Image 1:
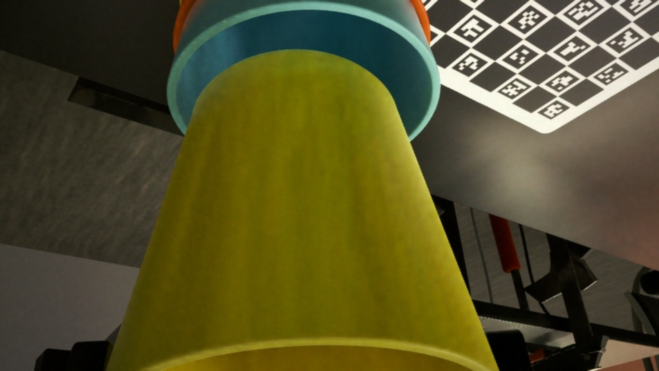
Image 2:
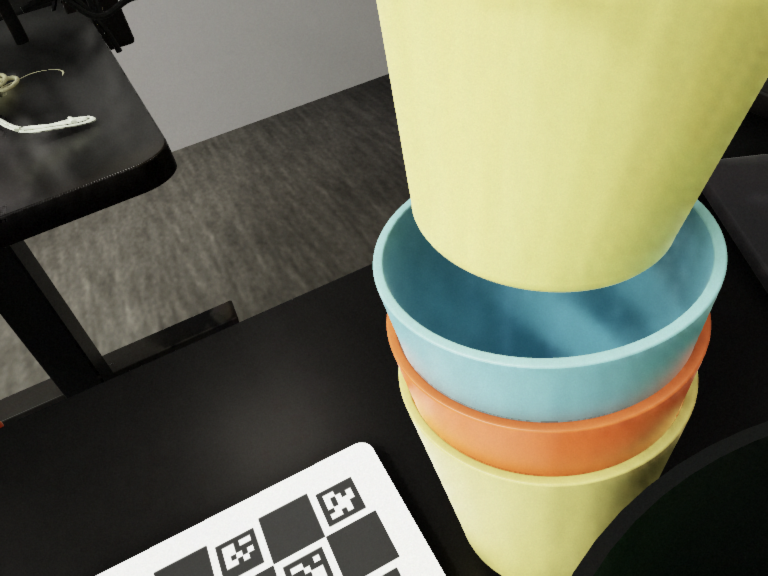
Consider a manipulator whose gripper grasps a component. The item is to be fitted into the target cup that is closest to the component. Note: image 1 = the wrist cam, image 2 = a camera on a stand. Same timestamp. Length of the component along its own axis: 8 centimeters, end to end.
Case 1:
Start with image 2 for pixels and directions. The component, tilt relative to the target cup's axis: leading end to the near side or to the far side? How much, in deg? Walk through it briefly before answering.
If it were straight, the component would be seen about 56° from end-on
It's seen about 54° from end-on
Its rear end leans 56 - 54 = 2° to the near side, so its leading end points to the far side
=> 2° to the far side

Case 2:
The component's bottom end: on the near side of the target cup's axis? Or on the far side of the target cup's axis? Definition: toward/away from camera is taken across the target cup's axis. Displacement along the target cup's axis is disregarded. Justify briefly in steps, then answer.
Image 2: leading end at (538, 207), target cup at (537, 239)
Image 1: leading end at (296, 128), target cup at (305, 107)
Let g be the gap along the axis, d the offset away from image 2's camera, and s the offset to the right in image 2
s ≈ 0.4 mm
In image 2 it looks 7.3 mm out along the axis: 0.8 g + 0.61 d = 7.3
In image 1 it looks -3.1 mm across the axis (right is positive): -0.95 d - 0.32 s = -3.1
Solving: g = 6.7 mm, d = 3.1 mm
=> Far side

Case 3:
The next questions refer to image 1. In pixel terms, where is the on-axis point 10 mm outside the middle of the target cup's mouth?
(307, 135)

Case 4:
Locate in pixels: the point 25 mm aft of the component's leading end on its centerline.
(298, 198)

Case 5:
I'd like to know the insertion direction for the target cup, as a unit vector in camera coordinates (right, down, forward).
[-0.06, -0.86, 0.50]

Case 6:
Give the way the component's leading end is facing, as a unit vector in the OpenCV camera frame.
[-0.06, -0.78, 0.62]

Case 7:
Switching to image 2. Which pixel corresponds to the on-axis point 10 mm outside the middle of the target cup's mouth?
(537, 203)

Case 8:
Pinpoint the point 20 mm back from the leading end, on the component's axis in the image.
(552, 129)

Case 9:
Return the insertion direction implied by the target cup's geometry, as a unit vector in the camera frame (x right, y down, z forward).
[0.17, 0.75, 0.64]

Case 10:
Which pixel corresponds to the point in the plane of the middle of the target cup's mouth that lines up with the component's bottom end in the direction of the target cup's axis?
(539, 231)

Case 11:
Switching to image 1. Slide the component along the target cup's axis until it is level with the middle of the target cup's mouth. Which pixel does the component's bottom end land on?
(295, 109)

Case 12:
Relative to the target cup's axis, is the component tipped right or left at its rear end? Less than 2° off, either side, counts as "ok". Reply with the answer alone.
ok
